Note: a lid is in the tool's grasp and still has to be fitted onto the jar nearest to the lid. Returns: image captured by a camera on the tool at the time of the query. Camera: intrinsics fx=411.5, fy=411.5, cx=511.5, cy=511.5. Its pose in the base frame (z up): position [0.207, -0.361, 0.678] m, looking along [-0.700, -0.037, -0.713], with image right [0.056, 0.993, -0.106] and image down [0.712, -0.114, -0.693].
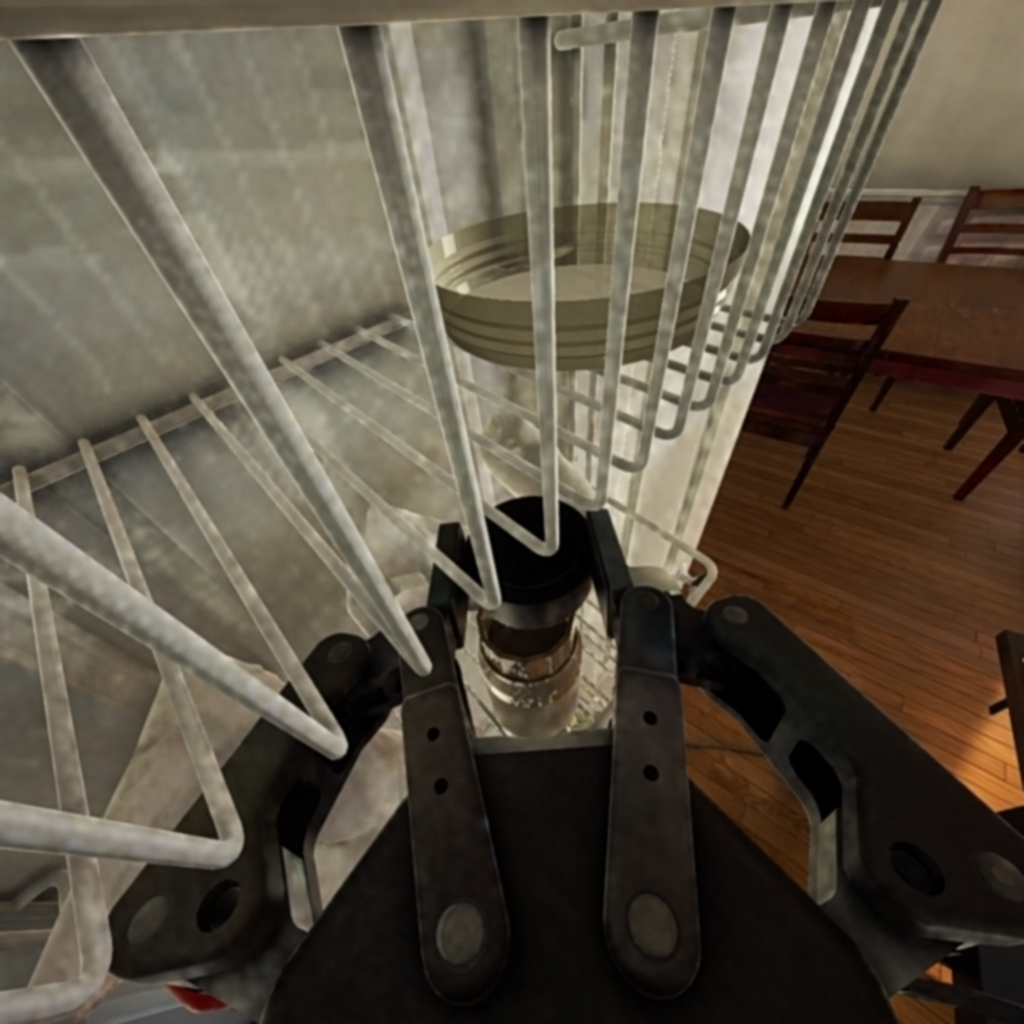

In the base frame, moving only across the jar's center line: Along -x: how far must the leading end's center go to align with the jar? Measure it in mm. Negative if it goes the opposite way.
-5.8
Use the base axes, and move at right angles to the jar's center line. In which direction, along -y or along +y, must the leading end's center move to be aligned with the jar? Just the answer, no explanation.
-y
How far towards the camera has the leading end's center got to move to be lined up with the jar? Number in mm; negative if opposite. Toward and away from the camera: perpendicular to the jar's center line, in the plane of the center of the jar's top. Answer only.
5.6
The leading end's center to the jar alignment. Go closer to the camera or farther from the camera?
Closer
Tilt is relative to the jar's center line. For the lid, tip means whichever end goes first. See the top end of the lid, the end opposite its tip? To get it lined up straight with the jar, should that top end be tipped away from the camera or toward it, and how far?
Away from the camera, 4 degrees.
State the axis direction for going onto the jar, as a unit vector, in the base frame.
[0.00, 0.00, -1.00]
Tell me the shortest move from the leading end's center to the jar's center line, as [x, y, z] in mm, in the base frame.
[5.8, -4.8, 0.0]
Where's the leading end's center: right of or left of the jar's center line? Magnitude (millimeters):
5.0 mm right
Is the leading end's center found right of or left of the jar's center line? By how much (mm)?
5.0 mm right
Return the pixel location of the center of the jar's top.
(524, 614)
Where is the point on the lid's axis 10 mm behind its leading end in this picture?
(529, 557)
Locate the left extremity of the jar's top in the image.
(475, 621)
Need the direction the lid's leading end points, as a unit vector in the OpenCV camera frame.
[0.11, 0.64, 0.76]
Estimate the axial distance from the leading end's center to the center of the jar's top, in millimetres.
19.3
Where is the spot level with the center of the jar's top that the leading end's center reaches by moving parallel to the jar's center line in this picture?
(535, 600)
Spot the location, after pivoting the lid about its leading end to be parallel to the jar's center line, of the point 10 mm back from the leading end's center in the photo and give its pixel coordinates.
(529, 556)
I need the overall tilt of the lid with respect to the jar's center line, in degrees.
4
